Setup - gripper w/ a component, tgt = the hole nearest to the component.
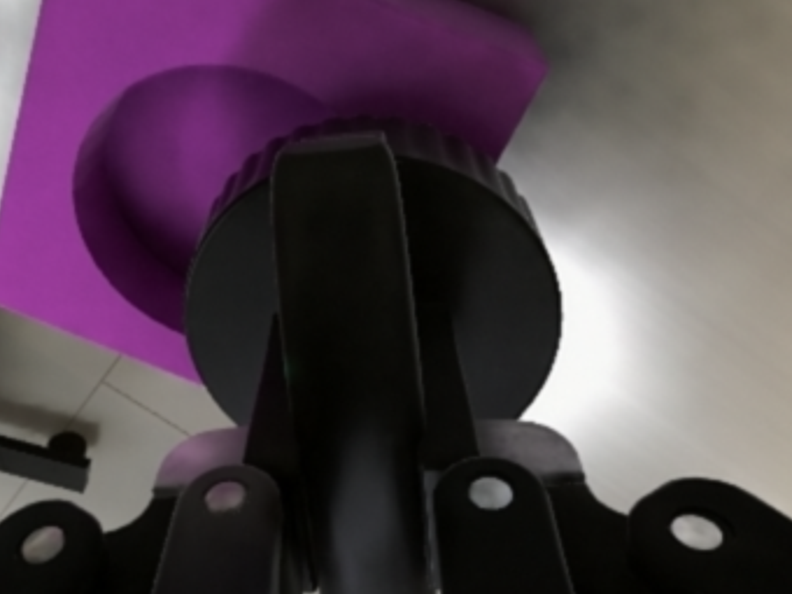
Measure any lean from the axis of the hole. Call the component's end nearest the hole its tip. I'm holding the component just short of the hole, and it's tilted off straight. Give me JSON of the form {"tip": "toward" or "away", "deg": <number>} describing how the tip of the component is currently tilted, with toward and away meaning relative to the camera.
{"tip": "away", "deg": 3.8}
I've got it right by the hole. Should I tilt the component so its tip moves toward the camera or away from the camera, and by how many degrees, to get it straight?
Tip toward the camera, 3.8°
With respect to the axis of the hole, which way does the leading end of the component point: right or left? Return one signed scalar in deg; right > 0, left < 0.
-2.7
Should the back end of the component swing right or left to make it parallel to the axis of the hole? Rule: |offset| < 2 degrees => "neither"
left
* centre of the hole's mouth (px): [224, 217]
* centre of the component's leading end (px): [366, 273]
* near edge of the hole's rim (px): [261, 69]
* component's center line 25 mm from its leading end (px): [367, 342]
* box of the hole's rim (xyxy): [73, 64, 383, 346]
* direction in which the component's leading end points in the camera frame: [0.09, -0.38, 0.92]
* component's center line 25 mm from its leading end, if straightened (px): [357, 347]
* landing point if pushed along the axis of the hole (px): [370, 247]
